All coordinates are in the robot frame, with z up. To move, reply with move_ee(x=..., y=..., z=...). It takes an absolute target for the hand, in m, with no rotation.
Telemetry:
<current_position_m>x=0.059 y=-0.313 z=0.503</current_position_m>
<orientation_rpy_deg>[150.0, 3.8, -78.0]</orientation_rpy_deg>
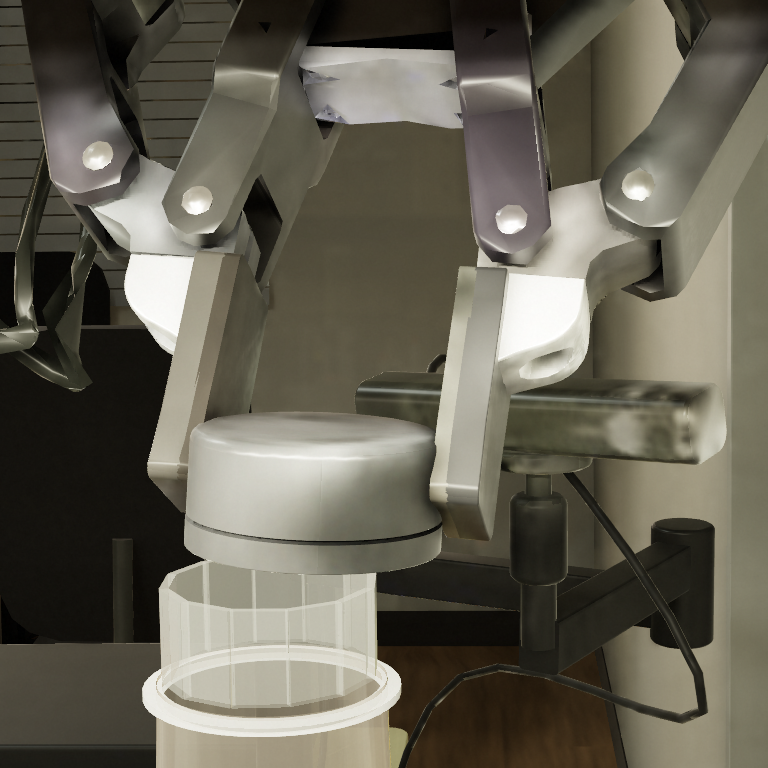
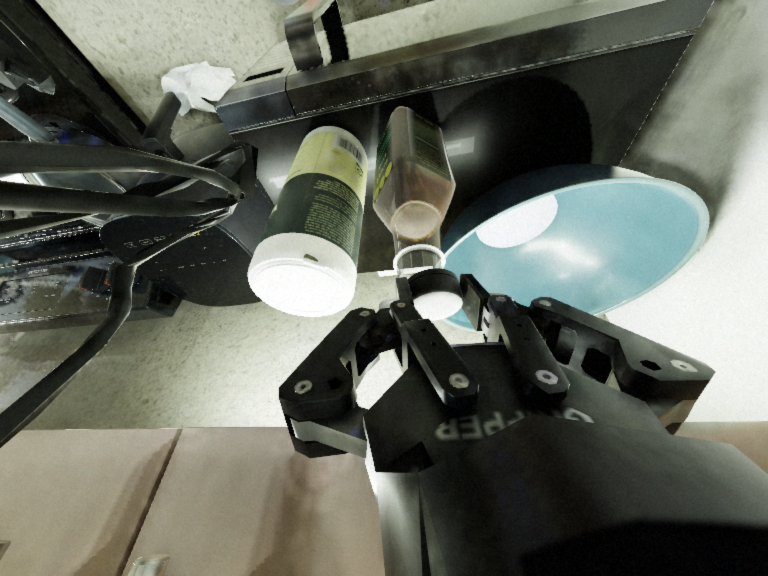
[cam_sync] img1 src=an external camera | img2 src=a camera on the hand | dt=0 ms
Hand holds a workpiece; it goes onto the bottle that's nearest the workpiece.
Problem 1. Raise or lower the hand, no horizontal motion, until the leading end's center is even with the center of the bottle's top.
move_ee(x=0.059, y=-0.313, z=0.498)
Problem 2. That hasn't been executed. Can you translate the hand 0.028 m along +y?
move_ee(x=0.059, y=-0.285, z=0.503)
